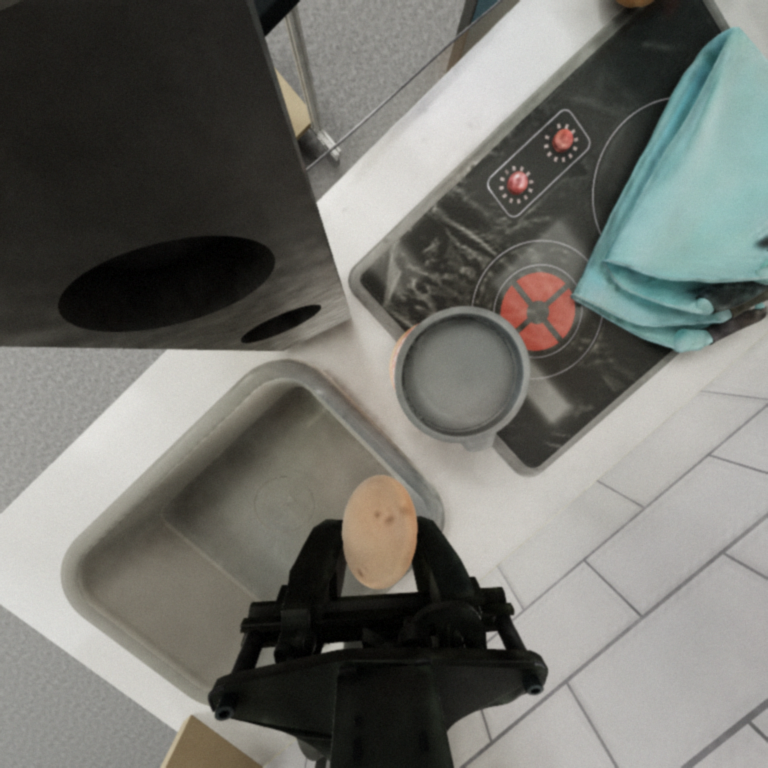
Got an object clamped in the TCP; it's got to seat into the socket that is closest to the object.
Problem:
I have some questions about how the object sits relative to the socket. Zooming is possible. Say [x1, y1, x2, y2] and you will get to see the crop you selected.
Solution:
[180, 210, 560, 590]
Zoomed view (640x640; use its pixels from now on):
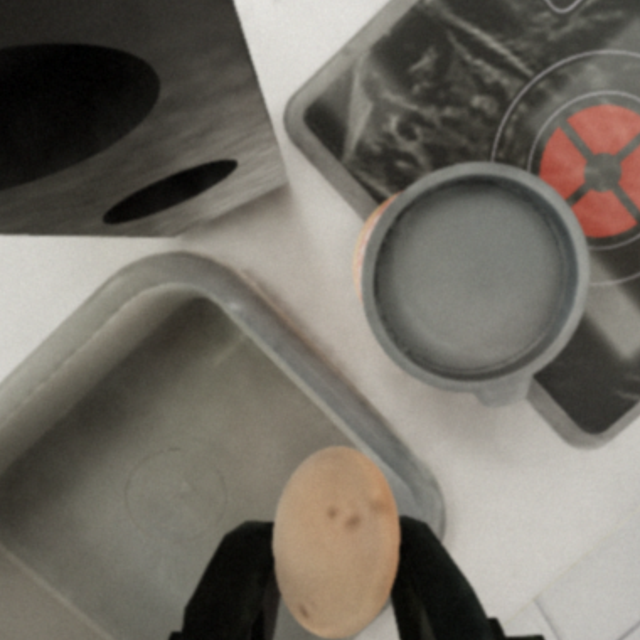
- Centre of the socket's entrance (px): (173, 192)
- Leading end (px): (339, 451)
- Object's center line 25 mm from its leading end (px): (336, 531)
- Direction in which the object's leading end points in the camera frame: [0.04, -0.99, -0.15]
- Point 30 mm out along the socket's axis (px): (233, 305)
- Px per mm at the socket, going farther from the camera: 0.9
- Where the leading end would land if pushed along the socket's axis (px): (203, 188)
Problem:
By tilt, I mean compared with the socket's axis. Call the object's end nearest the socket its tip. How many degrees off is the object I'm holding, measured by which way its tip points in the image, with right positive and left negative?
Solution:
27°
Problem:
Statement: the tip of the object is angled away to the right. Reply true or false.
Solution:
true
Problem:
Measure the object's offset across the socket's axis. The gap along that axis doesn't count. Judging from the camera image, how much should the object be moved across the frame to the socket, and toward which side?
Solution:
6.9 mm toward the left
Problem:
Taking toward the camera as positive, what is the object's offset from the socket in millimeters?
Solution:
-10.3 mm
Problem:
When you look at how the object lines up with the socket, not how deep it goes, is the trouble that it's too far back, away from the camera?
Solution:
Yes
